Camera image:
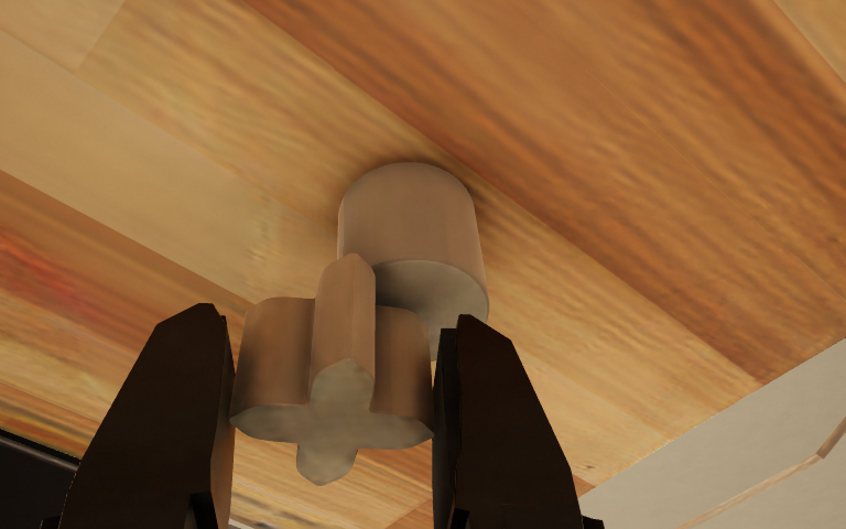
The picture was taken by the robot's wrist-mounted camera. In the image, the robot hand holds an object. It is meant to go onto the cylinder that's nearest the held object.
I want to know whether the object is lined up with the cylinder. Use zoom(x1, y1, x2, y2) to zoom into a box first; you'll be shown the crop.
zoom(140, 60, 590, 510)
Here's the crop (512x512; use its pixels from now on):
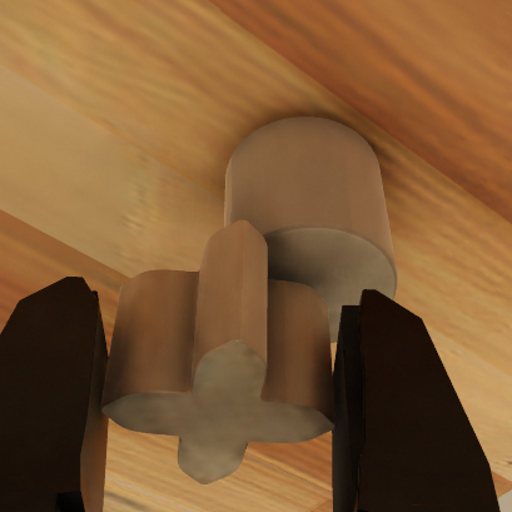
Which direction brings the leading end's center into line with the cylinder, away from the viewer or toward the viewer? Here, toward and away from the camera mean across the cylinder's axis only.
away
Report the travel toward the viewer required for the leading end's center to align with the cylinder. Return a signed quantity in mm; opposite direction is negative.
-1.6
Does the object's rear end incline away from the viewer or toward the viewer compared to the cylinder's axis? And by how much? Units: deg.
toward, 1°
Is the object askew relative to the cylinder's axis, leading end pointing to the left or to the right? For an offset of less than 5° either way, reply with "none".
none
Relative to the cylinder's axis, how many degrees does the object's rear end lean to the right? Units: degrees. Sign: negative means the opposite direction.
-1
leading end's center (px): (226, 295)
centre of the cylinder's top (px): (310, 290)
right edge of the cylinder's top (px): (398, 288)
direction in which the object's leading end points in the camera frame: [-0.04, -0.67, 0.75]
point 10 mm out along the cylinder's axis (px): (314, 336)
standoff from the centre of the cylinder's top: 2.2 mm
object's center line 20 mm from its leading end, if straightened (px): (223, 394)
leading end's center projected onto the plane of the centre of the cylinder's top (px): (226, 286)
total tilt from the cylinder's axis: 1°
